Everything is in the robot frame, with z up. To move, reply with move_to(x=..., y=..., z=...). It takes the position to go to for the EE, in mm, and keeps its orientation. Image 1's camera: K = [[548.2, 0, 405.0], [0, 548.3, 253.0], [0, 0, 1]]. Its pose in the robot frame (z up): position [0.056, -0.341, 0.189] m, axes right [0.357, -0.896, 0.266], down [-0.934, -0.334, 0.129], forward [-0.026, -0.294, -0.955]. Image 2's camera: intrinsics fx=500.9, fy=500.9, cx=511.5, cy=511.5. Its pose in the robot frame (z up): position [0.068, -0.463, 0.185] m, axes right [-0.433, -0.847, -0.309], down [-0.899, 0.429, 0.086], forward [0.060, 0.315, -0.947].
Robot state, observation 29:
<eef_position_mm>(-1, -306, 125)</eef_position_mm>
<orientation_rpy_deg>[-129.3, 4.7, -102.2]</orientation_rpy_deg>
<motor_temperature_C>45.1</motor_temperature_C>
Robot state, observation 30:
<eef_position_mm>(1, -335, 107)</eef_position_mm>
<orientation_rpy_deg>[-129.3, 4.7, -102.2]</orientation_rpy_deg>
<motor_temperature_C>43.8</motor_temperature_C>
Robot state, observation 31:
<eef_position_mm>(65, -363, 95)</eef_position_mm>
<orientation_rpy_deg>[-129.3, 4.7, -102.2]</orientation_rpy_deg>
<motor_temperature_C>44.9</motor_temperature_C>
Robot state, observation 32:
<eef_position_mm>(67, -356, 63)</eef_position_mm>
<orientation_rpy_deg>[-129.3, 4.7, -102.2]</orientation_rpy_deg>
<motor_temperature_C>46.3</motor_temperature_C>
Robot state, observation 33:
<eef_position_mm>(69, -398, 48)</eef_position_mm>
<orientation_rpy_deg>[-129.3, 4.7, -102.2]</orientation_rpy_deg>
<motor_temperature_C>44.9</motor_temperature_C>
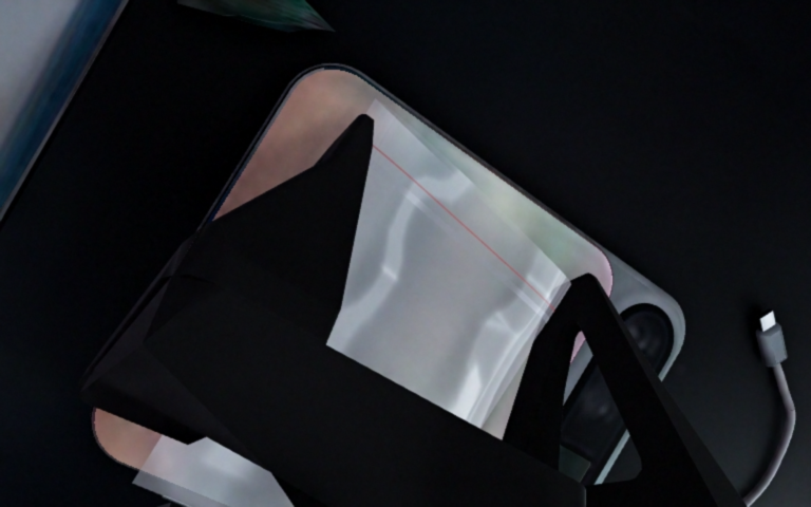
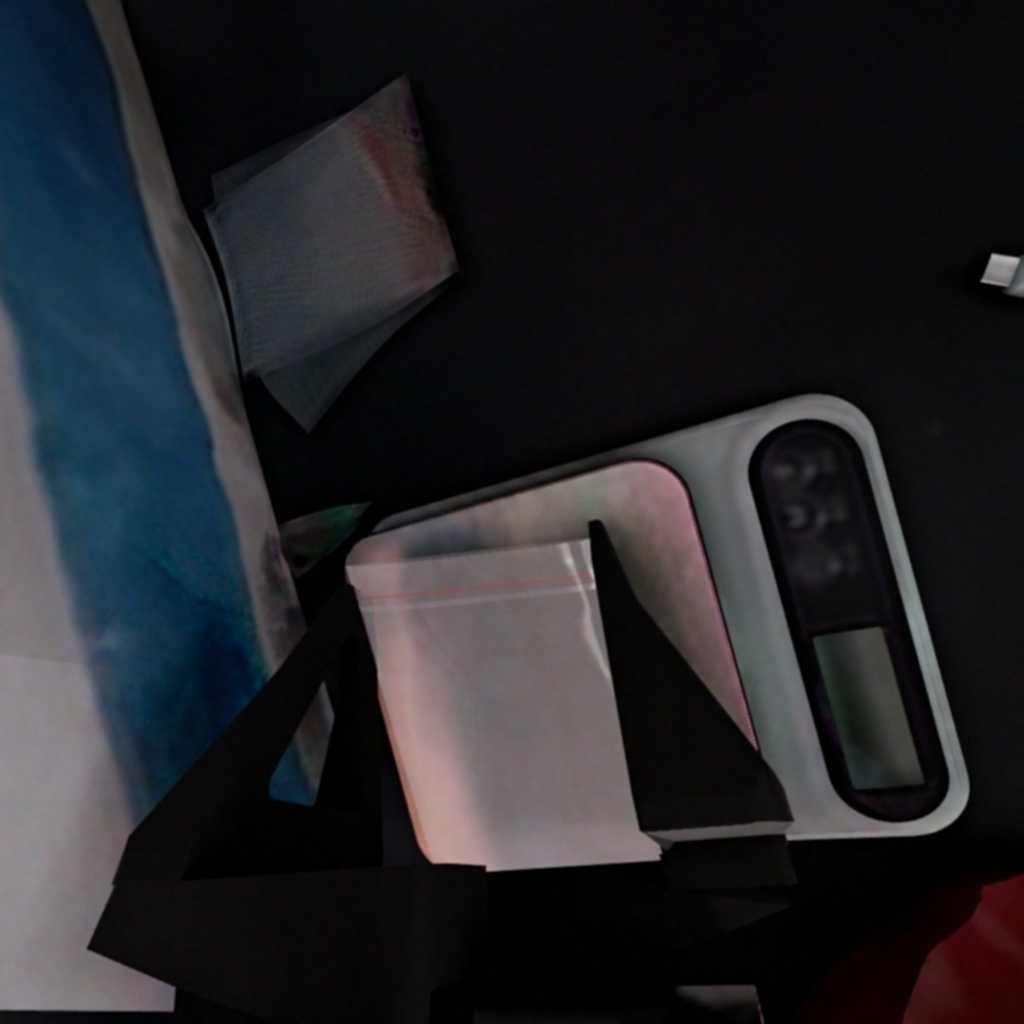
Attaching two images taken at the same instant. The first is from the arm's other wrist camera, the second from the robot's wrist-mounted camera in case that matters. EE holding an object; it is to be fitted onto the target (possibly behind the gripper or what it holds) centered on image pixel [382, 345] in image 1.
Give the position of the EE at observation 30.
(1, -335, 107)

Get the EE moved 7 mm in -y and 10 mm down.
move_to(x=69, y=-405, z=38)

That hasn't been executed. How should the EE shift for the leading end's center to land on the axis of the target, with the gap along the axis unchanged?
move_to(x=71, y=-403, z=48)

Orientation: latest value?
[-129.3, 4.7, -102.2]
